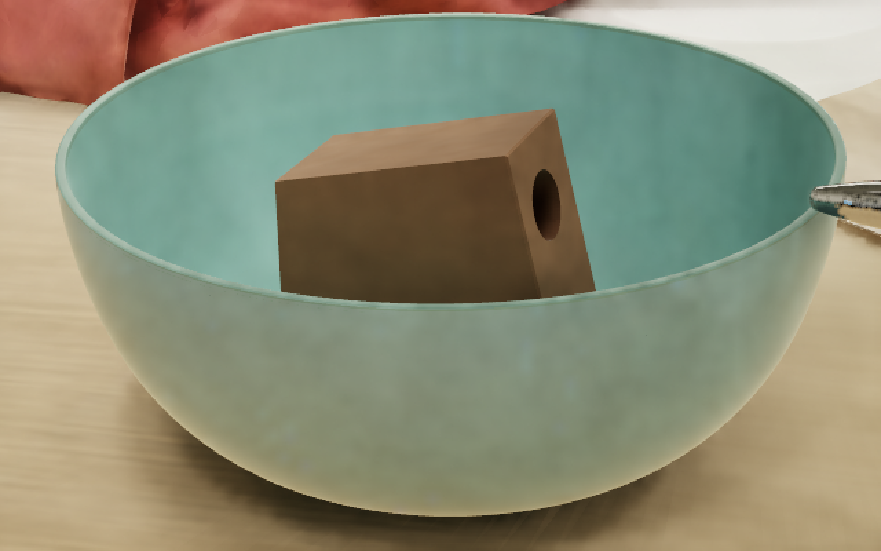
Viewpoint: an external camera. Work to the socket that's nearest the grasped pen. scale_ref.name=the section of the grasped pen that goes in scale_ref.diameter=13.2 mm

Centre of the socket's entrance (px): x=546, y=205
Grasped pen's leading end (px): x=811, y=197
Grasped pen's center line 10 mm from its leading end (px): x=863, y=202
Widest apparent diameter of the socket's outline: 71 px
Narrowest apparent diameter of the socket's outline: 27 px
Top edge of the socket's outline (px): x=543, y=169
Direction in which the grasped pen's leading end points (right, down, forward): [-0.91, -0.11, 0.40]
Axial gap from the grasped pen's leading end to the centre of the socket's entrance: 54 mm
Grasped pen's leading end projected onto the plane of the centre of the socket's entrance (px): x=556, y=221
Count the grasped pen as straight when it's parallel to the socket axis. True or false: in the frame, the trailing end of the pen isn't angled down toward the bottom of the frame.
False
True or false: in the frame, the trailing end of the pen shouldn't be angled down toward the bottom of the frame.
True
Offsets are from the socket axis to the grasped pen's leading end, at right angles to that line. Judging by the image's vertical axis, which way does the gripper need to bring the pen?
Up
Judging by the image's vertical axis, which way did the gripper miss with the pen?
Down
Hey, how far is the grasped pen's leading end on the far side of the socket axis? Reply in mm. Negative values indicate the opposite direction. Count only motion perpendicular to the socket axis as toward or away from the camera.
+4
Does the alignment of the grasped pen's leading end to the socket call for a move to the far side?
No
